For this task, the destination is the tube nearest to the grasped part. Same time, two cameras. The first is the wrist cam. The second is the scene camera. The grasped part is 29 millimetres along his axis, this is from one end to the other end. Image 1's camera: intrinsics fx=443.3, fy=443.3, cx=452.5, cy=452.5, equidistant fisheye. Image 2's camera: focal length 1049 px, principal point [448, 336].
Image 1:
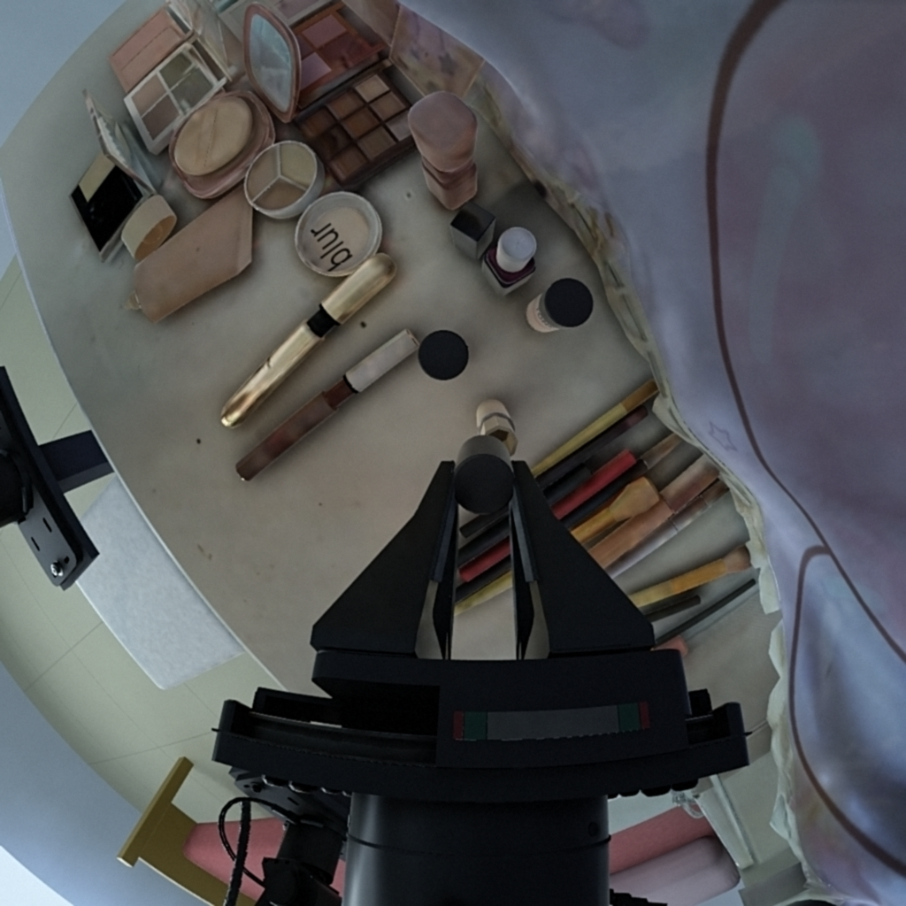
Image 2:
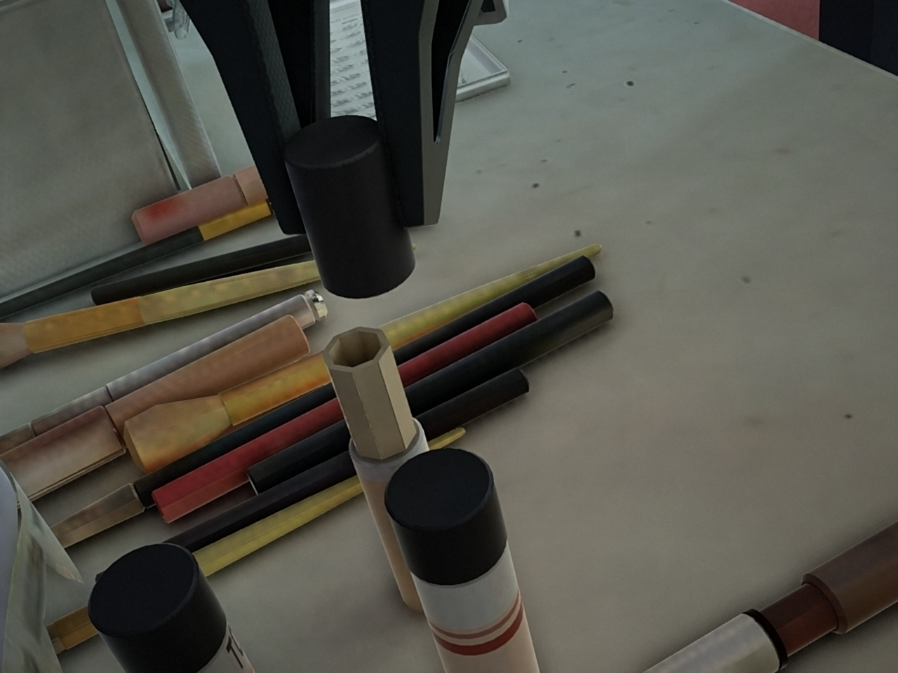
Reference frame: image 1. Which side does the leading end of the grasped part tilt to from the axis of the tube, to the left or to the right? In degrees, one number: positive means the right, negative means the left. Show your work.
Leading end at [483, 460]
20 mm back along its center line: [483, 476]
If it were straight, that would be at [484, 476]
The difference has a component of 1.4 px to the left
At about 3.26 px/mm, that's 1.4 / 3.26 = 0.4 mm
Its tail end leans asin(0.4 / 20) = 1° that way, so its leading end points to the right
Answer: 1

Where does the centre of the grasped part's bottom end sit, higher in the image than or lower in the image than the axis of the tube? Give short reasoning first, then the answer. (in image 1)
Leading end at [483, 460], tube at [499, 443]
Gap along the axis ≈ 17.2 mm
Pushed straight on, it lands at [482, 449]
Its miss has a component of 6.1 px toward the bottom of the picture
Scale that way ≈ 2.52 px/mm
Offset = 6.1 / 2.52 = 2.4 mm
Answer: Lower

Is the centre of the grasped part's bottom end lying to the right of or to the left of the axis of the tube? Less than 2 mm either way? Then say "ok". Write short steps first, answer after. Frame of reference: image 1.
Leading end at [483, 460], tube at [499, 443]
Gap along the axis ≈ 17.2 mm
Pushed straight on, it lands at [482, 449]
Its miss has a component of 17.0 px to the left
Scale that way ≈ 2.57 px/mm
Offset = 17.0 / 2.57 = 6.6 mm
Answer: Left
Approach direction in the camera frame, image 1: [0.05, -0.23, 0.97]
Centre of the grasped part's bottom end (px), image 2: [369, 271]
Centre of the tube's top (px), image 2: [355, 348]
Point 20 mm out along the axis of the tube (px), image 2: [329, 269]
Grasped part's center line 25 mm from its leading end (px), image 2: [338, 158]
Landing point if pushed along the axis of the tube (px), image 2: [389, 339]

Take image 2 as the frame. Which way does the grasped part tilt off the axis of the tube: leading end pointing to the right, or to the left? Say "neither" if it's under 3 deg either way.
neither

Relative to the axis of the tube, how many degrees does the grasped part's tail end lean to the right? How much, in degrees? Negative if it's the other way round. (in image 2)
1
